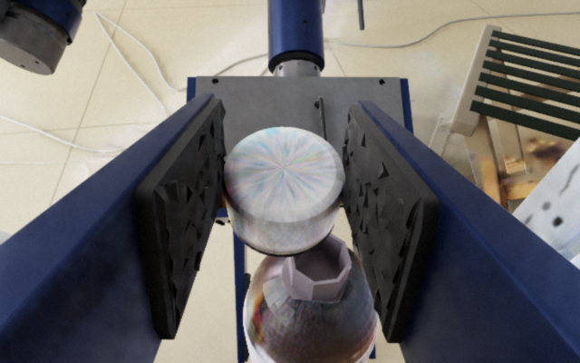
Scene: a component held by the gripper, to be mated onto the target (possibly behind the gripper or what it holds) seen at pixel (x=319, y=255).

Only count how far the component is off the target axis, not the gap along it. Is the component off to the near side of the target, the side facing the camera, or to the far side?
near
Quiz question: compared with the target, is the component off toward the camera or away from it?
Toward it
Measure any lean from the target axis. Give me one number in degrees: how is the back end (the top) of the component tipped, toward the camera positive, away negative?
+6.2°
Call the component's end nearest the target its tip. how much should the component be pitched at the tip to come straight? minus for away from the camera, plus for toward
+6.2°
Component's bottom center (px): [282, 206]
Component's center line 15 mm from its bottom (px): [283, 175]
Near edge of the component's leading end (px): [274, 256]
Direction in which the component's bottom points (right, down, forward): [-0.03, 0.59, 0.81]
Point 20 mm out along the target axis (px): [324, 228]
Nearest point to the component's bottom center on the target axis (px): [333, 180]
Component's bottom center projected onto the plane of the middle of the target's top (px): [281, 279]
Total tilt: 6.2°
